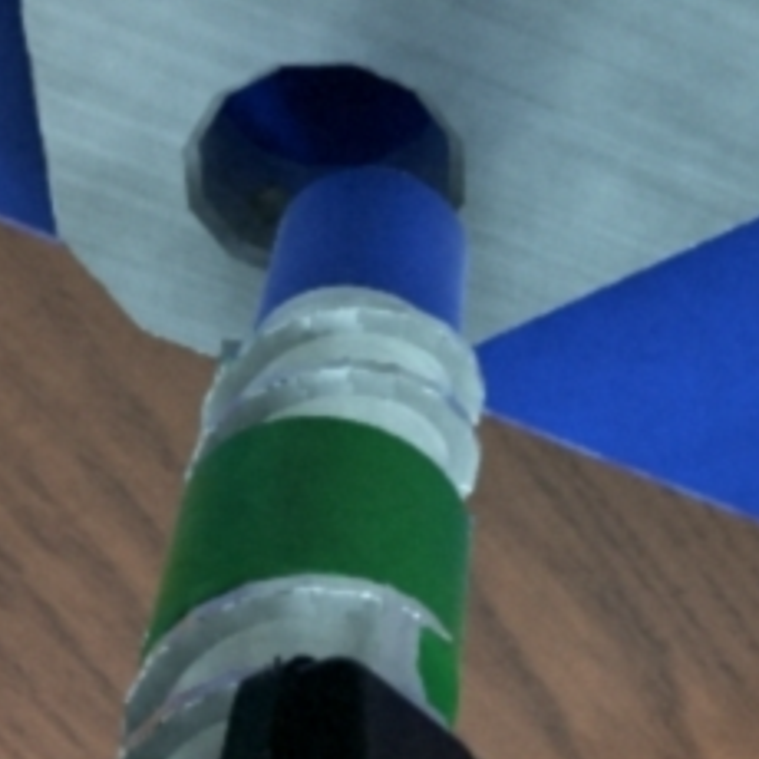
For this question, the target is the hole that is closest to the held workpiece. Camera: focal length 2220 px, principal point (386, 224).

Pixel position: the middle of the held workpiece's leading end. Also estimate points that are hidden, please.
(375, 232)

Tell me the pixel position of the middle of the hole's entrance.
(324, 176)

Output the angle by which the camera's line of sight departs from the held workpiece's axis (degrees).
32.1°

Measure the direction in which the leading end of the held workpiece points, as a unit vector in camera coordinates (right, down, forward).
[0.08, -0.52, 0.85]

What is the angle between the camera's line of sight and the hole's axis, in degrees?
37.7°

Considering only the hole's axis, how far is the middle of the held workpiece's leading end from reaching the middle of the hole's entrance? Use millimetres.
2.8 mm

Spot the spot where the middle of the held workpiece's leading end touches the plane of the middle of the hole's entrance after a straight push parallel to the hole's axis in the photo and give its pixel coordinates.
(375, 211)

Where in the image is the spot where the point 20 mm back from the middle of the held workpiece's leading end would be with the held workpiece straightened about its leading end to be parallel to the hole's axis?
(372, 398)

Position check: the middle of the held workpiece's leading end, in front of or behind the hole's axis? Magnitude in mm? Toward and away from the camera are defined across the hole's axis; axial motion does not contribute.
Behind, 3.6 mm

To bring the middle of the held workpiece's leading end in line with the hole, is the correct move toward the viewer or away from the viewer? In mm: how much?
Toward, 3.6 mm

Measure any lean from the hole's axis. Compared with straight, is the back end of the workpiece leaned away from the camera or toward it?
Toward the camera

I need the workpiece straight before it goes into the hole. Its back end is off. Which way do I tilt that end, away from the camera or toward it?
Away from the camera.

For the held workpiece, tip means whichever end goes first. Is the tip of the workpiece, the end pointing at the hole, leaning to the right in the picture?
Yes

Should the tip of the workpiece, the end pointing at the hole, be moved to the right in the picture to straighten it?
No
